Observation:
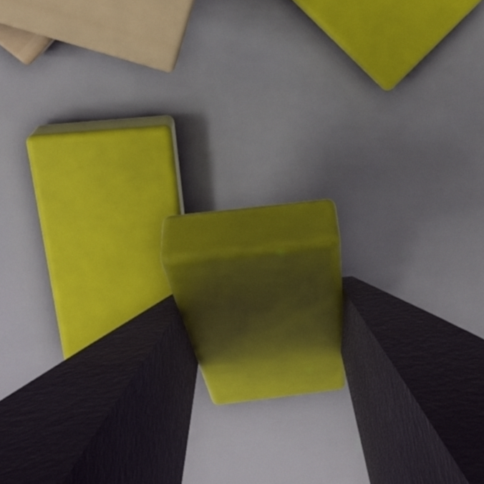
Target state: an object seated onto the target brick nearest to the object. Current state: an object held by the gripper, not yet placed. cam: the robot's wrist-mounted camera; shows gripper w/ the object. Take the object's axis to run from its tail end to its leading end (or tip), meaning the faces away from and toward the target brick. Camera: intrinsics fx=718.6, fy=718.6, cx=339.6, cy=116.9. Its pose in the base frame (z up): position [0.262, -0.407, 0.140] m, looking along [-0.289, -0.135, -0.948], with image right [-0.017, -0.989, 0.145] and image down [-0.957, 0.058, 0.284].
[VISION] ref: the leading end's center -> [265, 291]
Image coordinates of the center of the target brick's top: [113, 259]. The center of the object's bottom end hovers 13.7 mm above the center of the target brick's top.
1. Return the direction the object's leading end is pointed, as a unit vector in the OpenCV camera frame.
[-0.12, -0.72, 0.69]
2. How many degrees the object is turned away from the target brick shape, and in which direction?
4° counterclockwise
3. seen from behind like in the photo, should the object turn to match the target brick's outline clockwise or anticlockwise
clockwise
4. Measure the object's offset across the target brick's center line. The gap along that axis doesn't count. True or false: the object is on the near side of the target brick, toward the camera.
True
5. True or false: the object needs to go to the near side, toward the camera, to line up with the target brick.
False
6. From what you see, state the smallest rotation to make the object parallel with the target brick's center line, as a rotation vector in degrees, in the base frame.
[1, 29, 0]
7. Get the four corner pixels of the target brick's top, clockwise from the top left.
[22, 138], [173, 129], [194, 364], [59, 378]
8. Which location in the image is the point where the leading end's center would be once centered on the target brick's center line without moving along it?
[98, 305]
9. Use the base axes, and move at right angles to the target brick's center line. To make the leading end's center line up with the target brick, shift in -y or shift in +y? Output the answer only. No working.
+y
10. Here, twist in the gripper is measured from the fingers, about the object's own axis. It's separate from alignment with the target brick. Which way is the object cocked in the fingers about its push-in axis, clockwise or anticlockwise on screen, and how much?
anticlockwise, 2°
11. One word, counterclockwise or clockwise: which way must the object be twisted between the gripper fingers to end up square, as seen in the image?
clockwise
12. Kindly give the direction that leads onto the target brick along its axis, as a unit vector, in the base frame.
[0.00, 0.00, -1.00]
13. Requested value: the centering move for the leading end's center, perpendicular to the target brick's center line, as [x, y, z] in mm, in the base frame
[0.3, 23.2, 0.0]
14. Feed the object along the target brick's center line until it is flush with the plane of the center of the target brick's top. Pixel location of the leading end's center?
[261, 248]
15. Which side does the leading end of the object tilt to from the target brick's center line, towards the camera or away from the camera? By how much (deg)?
Towards, 29°
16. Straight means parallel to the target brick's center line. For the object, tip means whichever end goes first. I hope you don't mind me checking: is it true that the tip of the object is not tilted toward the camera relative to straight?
No
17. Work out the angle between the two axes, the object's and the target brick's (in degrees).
29°
